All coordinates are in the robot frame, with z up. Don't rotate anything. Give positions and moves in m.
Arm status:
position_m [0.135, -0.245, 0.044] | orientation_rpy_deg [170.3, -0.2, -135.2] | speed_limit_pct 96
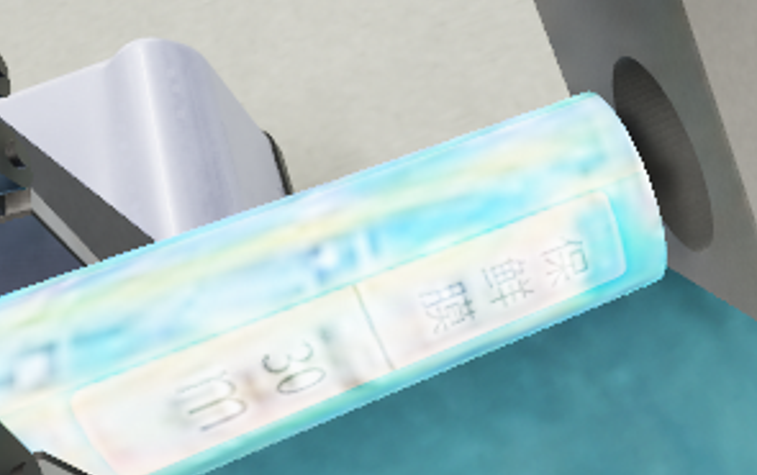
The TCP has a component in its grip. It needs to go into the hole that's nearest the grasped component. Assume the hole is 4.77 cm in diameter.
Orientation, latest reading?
[170.3, -0.2, -135.2]
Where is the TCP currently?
[0.135, -0.245, 0.044]
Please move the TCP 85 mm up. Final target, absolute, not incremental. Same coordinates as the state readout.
[0.135, -0.245, 0.129]
